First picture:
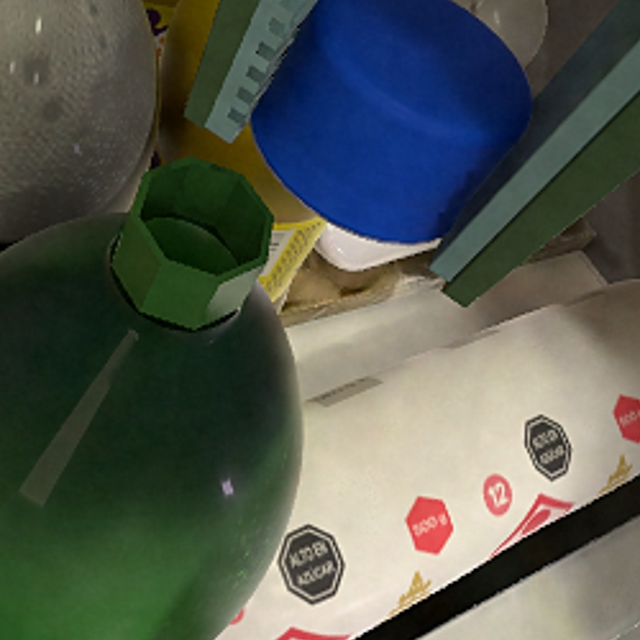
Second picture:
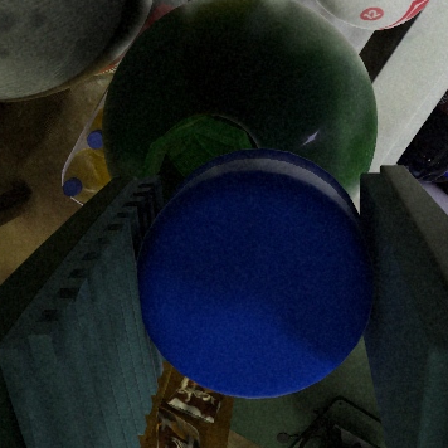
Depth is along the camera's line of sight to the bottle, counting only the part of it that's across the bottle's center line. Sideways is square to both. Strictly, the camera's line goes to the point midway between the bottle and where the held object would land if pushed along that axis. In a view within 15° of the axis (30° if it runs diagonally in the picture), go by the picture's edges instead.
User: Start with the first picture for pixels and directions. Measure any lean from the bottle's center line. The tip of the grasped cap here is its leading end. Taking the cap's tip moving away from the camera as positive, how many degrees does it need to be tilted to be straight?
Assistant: 4°
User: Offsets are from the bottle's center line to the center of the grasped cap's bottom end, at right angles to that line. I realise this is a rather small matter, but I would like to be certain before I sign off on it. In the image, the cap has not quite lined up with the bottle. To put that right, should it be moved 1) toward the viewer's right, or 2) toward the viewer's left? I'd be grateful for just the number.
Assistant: 2
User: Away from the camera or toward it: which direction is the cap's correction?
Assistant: Away from the camera.
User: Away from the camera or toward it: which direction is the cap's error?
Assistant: Toward the camera.
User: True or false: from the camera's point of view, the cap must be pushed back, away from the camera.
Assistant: True
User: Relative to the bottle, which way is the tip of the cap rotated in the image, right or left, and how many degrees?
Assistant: Left, 2 degrees
